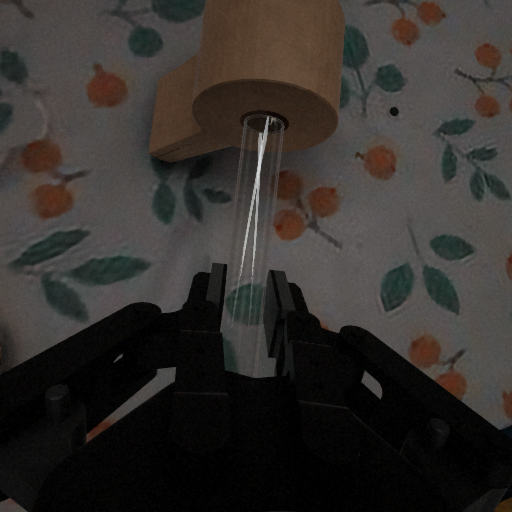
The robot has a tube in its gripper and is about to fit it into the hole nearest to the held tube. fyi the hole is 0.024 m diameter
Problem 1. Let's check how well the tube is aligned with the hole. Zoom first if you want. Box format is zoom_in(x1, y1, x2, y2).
zoom_in(150, 40, 390, 280)
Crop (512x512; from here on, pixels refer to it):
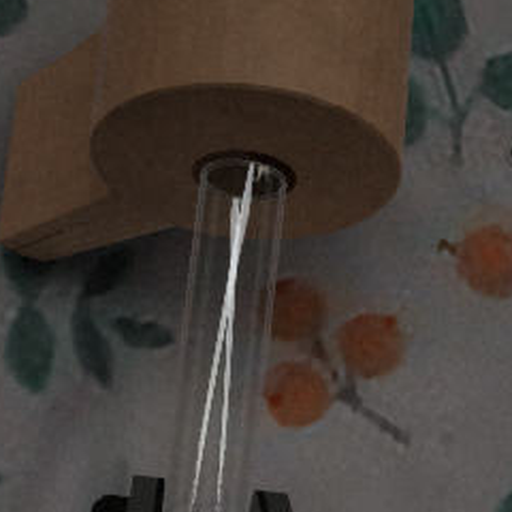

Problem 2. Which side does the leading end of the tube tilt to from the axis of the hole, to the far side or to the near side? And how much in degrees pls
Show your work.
Leading end at [243, 179]
50 mm back along its center line: [218, 395]
If it were straight, that would be at [223, 394]
The difference has a component of 1.2 px to the far side
At about 0.97 px/mm, that's 1.2 / 0.97 = 1.2 mm
Its rear end leans asin(1.2 / 50) = 1° that way, so its leading end points to the near side
=> near side, 1°

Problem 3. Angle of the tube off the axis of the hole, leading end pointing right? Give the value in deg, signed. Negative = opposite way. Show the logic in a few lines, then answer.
Leading end at [243, 179]
50 mm back along its center line: [218, 395]
If it were straight, that would be at [223, 394]
The difference has a component of 4.5 px left
At about 4.57 px/mm, that's 4.5 / 4.57 = 1.0 mm
Its rear end leans asin(1.0 / 50) = 1° that way, so its leading end points right
=> +1

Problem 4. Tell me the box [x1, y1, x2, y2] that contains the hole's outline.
[191, 150, 296, 201]

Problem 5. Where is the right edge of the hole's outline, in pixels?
[296, 182]

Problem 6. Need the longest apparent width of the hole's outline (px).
105 px

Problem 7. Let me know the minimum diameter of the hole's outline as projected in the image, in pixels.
50 px

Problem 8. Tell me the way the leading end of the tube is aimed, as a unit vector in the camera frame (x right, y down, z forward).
[0.11, -0.99, 0.11]

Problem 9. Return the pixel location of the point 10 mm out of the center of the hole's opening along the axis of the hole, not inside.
[240, 218]

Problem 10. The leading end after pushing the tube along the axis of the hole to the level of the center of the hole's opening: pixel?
[244, 173]

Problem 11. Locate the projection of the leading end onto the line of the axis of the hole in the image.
[243, 182]
